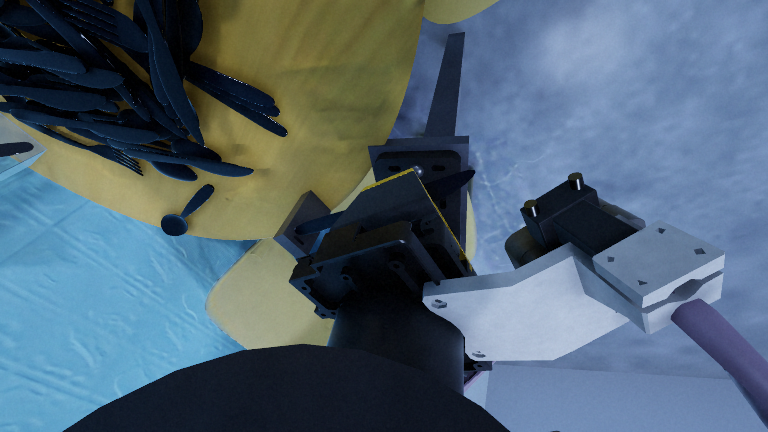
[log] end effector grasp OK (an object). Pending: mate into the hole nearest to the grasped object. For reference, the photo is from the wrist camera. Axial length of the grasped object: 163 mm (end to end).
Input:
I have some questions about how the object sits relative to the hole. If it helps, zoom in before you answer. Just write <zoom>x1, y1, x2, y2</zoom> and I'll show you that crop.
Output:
<zoom>260, 170, 360, 270</zoom>
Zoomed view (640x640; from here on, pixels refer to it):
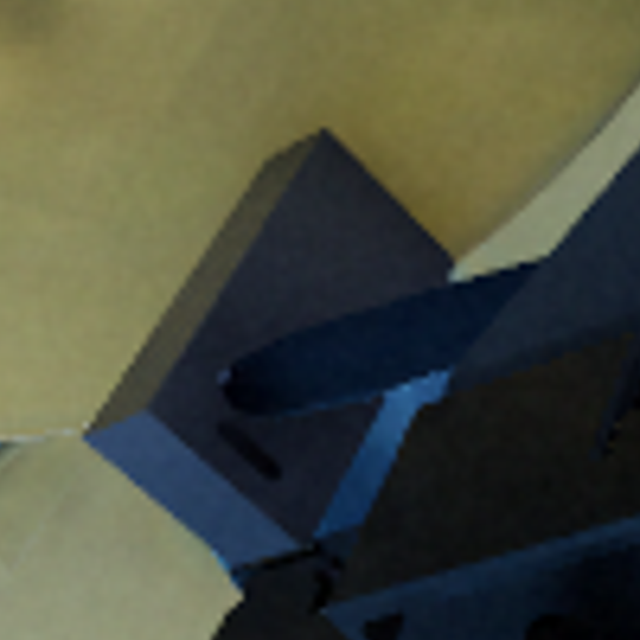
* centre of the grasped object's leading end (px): x=233, y=397
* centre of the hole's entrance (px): x=249, y=450
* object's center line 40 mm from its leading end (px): x=447, y=333
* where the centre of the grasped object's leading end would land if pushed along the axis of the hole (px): x=231, y=397
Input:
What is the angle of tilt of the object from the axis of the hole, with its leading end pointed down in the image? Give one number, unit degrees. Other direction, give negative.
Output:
-4.5
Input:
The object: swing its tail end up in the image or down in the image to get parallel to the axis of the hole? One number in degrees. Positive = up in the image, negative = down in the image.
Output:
4.5
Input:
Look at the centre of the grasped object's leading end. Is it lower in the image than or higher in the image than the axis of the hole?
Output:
higher
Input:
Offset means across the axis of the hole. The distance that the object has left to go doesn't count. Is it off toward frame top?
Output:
Yes
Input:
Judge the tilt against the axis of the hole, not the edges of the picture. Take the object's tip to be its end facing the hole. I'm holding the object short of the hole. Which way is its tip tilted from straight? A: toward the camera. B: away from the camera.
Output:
A
